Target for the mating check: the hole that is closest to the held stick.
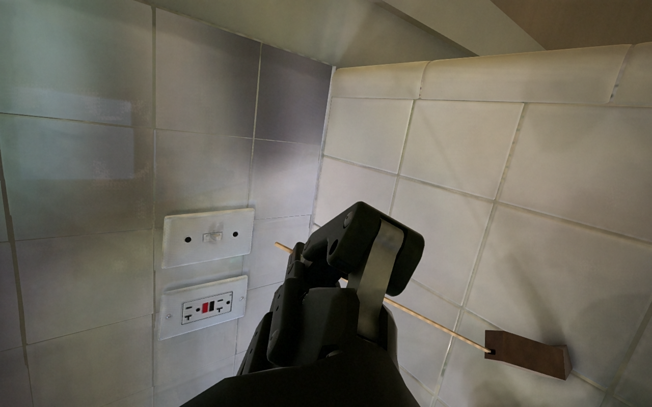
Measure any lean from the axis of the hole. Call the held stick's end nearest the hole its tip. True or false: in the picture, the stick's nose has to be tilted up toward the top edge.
True

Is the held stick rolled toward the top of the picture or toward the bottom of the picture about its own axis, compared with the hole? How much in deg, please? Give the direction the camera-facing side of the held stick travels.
Can't tell exactly from this view: somewhere between 38.0 degrees up and 8.0 degrees down. I'd look again from closer, or from another side.

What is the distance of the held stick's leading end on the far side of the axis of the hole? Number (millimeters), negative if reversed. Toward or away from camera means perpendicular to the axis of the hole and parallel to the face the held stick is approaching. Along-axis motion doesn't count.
-0.1

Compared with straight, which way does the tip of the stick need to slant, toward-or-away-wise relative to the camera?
Toward the camera

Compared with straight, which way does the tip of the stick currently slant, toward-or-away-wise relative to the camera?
Away from the camera
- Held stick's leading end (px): (488, 351)
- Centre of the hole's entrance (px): (491, 351)
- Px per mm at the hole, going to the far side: 1.1
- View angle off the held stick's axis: 43.9 degrees
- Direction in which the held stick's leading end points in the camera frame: [0.86, 0.48, 0.18]
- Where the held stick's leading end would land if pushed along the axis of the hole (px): (491, 352)
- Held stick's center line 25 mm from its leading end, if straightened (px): (459, 342)
